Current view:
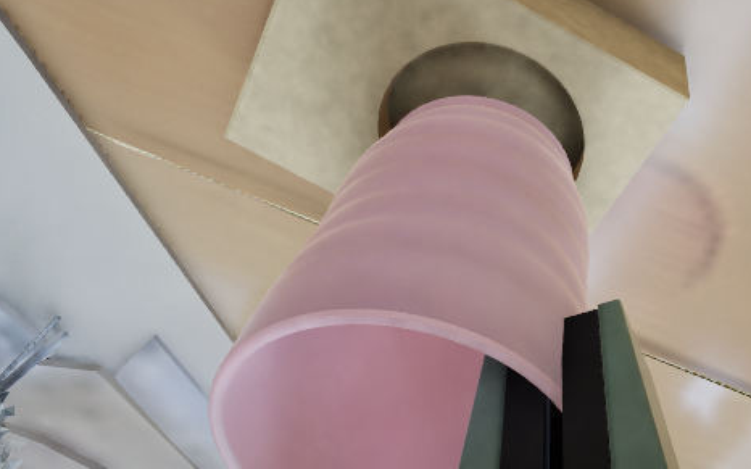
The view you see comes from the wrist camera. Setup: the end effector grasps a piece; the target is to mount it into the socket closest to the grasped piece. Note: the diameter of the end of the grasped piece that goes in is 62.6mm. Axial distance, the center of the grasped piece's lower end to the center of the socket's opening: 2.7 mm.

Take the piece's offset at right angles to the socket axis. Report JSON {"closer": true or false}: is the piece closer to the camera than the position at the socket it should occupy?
{"closer": false}

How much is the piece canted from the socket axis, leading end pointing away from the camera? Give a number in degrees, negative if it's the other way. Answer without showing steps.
-3

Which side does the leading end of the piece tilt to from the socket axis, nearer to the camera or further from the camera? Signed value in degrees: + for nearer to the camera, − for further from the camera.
3

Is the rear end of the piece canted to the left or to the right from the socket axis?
Right
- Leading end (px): (476, 178)
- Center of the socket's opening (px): (479, 140)
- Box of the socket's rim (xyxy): [378, 42, 584, 227]
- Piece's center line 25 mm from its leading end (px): (462, 228)
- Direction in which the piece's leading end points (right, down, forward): [0.13, -0.53, 0.84]
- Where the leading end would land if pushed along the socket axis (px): (478, 173)
